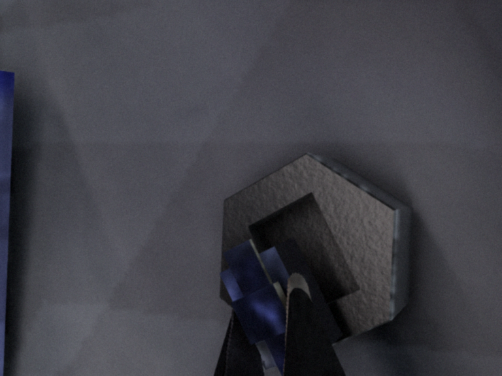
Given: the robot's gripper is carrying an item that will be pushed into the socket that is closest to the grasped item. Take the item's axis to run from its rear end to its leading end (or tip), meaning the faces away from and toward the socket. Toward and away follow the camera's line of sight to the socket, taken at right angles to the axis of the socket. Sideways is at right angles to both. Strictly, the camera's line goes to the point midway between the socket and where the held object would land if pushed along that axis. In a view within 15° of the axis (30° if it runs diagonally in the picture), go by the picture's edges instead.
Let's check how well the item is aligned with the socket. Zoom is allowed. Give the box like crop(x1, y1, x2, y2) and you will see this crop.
crop(170, 66, 480, 376)
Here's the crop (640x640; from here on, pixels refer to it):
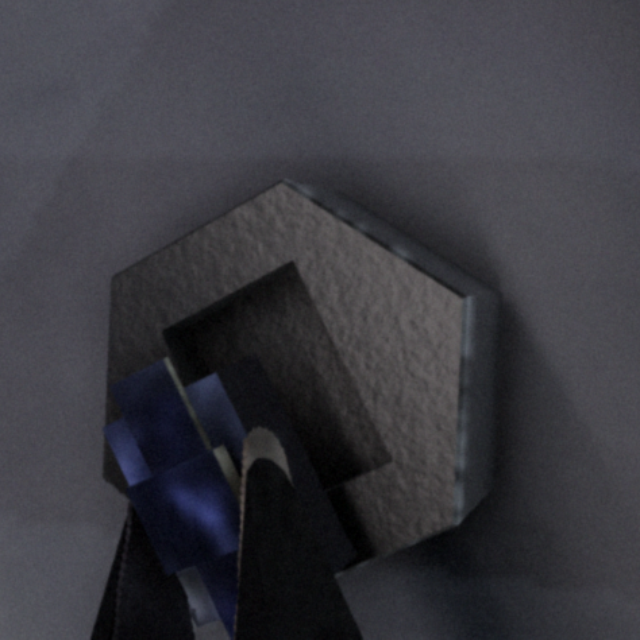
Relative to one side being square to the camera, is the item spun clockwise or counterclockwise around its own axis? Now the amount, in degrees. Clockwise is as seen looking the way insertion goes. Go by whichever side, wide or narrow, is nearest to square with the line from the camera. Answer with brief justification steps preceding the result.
Across its leading end, its midline runs from [198, 380] to [293, 576]
Square to the camera, that would run from [187, 387] to [305, 571]
So it's rolled about 9° clockwise
Final answer: Clockwise, 9°
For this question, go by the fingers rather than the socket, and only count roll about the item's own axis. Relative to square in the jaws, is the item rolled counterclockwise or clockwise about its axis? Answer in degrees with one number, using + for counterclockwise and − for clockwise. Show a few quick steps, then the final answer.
Across its leading end, its midline runs from [198, 380] to [293, 576]
Square in the fingers, that would run from [196, 381] to [295, 576]
So it's rolled about 1° clockwise
Final answer: -1
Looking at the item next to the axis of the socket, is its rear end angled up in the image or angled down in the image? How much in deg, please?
Down, 6°
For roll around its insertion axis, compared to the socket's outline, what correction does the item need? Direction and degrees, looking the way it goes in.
Counterclockwise 2°
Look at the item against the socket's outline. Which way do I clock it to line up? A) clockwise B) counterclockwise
B
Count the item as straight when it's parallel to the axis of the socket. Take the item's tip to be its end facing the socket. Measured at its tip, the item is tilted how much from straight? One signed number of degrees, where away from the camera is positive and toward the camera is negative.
-14°
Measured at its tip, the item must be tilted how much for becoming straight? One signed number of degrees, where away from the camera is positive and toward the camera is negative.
+14°
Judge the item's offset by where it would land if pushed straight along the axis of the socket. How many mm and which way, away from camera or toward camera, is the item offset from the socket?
5.5 mm away from the camera.
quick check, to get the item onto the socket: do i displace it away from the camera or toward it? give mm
toward the camera, 5.5 mm
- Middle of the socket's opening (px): [271, 393]
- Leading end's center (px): [245, 477]
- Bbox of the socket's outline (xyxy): [160, 260, 392, 526]
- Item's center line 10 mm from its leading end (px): [201, 506]
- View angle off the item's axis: 37°
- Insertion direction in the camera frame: [0.41, 0.02, 0.91]
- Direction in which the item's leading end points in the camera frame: [0.56, -0.18, 0.81]
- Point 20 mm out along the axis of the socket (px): [211, 411]
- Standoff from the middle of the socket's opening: 4.2 mm
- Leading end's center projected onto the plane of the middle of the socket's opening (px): [257, 472]
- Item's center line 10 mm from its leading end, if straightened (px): [215, 491]
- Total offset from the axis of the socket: 10.0 mm
